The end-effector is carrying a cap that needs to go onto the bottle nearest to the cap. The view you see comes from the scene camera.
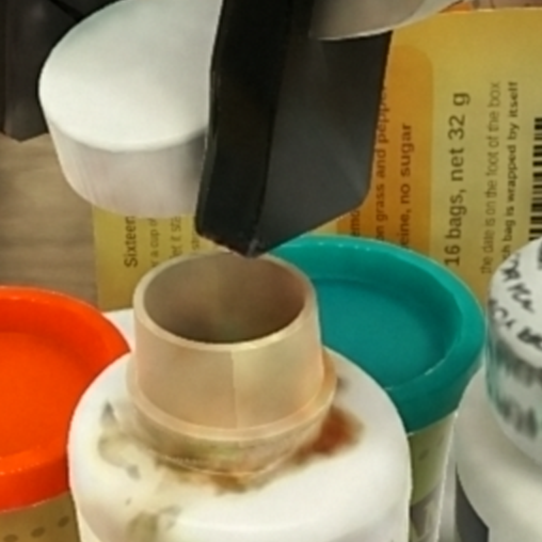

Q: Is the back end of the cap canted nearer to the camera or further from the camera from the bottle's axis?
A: nearer
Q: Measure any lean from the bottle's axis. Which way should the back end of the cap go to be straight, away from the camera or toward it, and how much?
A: Away from the camera, 17 degrees.
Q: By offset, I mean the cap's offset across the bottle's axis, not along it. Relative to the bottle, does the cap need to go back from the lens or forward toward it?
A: Forward toward the lens, 5.0 mm.
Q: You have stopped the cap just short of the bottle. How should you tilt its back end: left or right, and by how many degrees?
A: Right, 8°
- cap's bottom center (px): (173, 133)
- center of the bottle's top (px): (222, 294)
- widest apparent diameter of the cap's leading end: 236 px
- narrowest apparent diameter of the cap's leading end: 159 px
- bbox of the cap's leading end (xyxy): [61, 55, 293, 220]
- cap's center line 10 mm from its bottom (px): (155, 70)
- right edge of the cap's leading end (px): (293, 113)
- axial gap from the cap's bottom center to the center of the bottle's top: 0.0196 m
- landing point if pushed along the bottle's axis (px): (183, 273)
